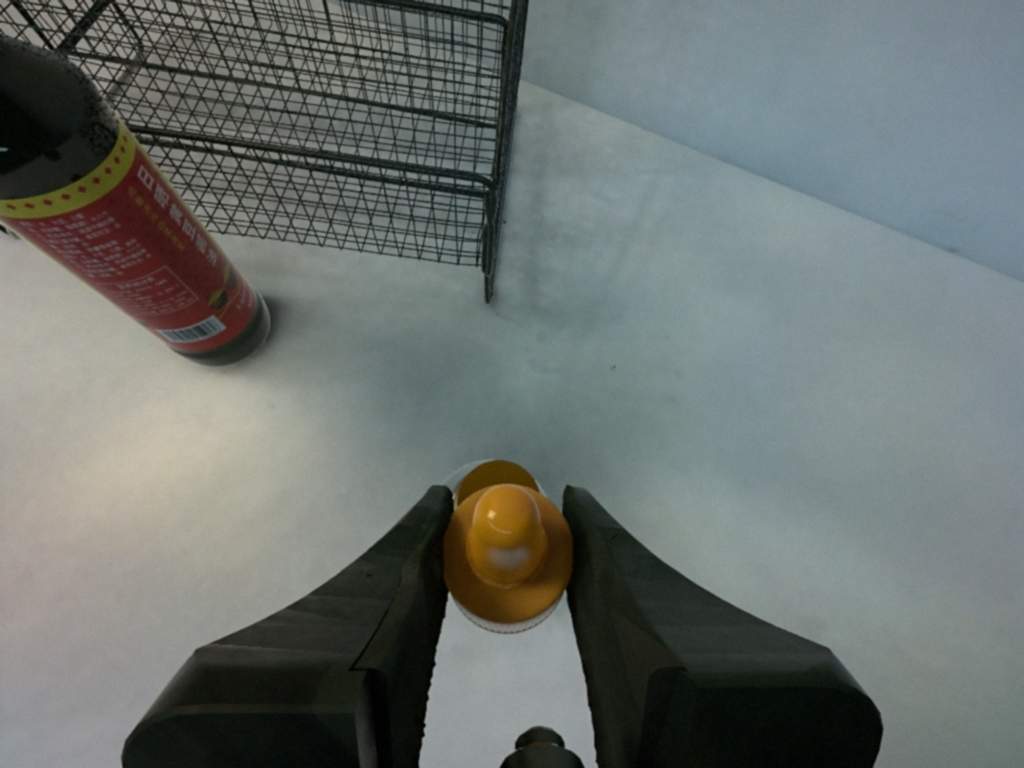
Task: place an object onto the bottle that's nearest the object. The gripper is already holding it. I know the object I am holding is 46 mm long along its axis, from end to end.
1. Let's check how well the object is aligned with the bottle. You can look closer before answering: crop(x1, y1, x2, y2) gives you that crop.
crop(330, 348, 750, 768)
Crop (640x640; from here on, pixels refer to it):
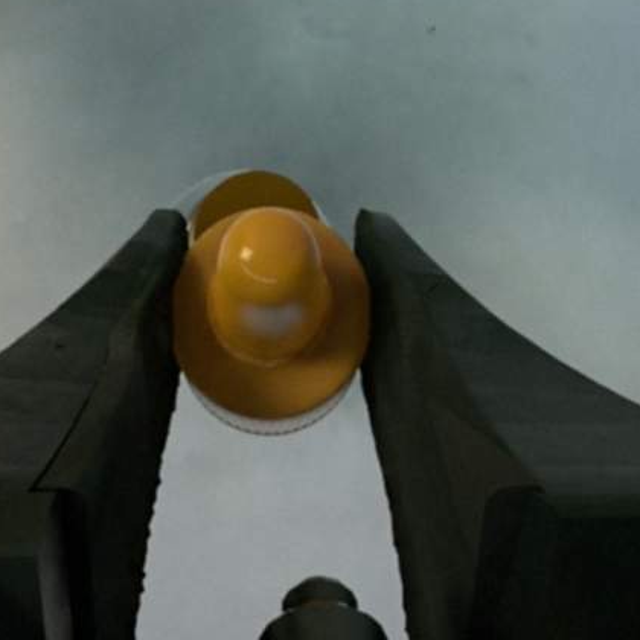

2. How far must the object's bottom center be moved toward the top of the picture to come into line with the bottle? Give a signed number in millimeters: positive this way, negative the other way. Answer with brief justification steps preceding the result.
Bottom at x=270, y=331, bottle at x=258, y=234
Gap along the axis ≈ 13.3 mm
Pushed straight on, it lands at x=264, y=331
Its miss has a component of 97.6 px toward the bottom of the picture
Scale that way ≈ 5.49 px/mm
Offset = 97.6 / 5.49 = 17.8 mm
Answer: 17.8

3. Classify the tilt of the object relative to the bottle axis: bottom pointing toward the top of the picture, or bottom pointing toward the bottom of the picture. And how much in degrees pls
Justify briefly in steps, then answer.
Bottom at x=270, y=331
30 mm back along its center line: x=269, y=283
If it were straight, that would be at x=288, y=330
The difference has a component of 47.3 px toward the top of the picture
At about 8.24 px/mm, that's 47.3 / 8.24 = 5.7 mm
Its top leans asin(5.7 / 30) = 11° that way, so its bottom points toward the bottom of the picture
Answer: 11 degrees down

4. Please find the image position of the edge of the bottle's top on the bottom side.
x=257, y=303

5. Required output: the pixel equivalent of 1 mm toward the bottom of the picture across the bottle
5.2

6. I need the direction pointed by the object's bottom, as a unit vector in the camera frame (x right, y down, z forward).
[-0.01, 0.55, 0.83]

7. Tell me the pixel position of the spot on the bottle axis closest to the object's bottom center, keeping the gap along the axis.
x=262, y=223

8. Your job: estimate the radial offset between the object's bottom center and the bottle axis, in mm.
17.8
